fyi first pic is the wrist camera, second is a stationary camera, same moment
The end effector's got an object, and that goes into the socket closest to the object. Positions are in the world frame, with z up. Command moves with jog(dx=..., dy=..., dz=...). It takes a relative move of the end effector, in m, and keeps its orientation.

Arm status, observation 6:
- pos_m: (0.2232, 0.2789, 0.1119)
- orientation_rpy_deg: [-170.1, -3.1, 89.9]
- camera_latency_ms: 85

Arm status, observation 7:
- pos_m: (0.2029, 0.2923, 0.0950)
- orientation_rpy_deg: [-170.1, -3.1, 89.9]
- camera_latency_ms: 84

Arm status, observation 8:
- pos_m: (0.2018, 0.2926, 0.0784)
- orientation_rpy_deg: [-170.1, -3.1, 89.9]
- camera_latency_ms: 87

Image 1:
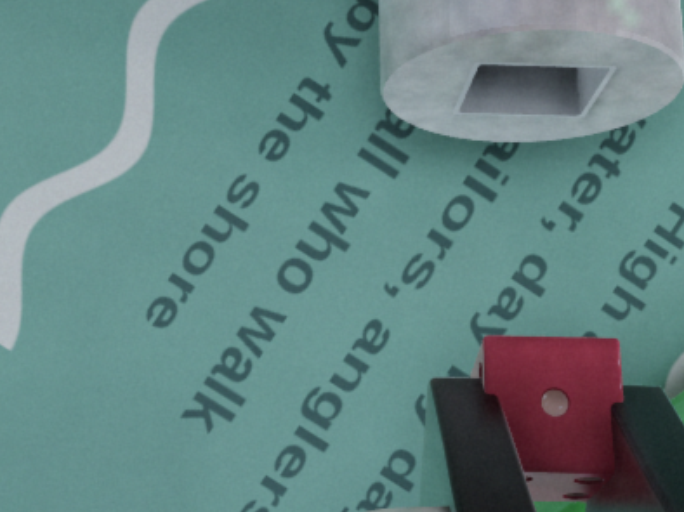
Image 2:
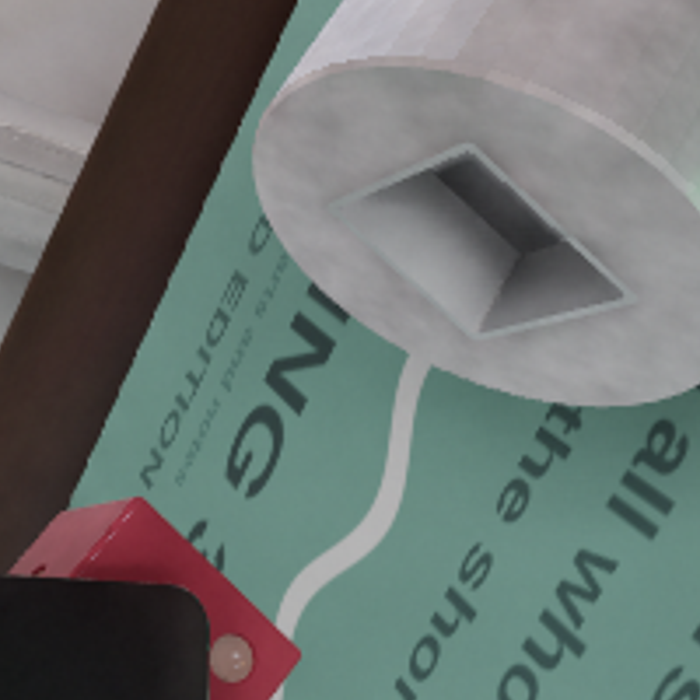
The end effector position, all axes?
(0.2018, 0.2926, 0.0784)
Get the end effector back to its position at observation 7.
jog(dx=0.0011, dy=-0.0003, dz=0.0166)
